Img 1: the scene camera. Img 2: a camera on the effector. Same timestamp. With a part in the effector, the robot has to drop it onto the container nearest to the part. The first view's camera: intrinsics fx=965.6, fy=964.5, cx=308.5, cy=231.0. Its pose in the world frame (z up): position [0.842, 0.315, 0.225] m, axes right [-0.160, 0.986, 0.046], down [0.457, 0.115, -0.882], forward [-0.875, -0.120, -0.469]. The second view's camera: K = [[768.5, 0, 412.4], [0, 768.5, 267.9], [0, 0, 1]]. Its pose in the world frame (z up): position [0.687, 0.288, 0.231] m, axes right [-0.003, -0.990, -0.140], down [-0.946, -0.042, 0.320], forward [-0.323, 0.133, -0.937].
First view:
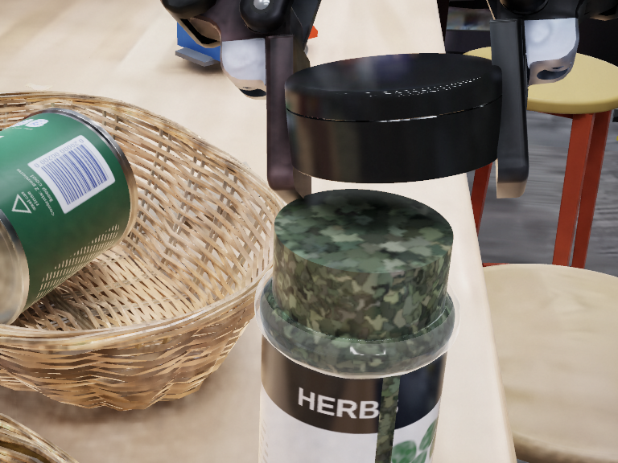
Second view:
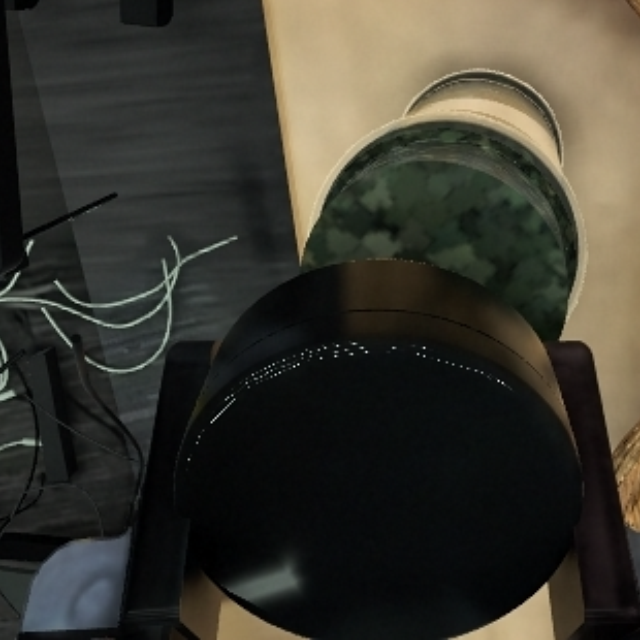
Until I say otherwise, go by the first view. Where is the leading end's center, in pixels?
(396, 153)
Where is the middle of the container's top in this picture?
(363, 227)
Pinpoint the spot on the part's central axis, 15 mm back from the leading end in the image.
(392, 90)
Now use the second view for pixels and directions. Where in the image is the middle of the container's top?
(430, 294)
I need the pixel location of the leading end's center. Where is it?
(383, 414)
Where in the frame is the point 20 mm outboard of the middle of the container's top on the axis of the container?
(412, 349)
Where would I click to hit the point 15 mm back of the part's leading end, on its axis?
(380, 488)
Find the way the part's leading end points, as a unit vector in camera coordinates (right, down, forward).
[-0.01, -0.45, 0.90]
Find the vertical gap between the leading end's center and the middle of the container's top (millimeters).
14 mm
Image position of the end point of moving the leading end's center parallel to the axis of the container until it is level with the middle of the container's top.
(398, 372)
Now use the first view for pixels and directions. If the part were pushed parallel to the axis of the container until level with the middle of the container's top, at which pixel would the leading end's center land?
(391, 204)
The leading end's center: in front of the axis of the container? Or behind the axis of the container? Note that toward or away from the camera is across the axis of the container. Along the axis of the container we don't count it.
Behind
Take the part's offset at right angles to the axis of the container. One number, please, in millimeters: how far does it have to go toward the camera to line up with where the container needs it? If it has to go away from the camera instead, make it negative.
+13 mm
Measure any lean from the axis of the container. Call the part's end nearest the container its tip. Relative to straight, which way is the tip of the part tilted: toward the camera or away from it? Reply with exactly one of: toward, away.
toward
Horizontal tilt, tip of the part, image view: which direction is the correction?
Left
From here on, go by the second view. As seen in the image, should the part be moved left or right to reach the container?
Right
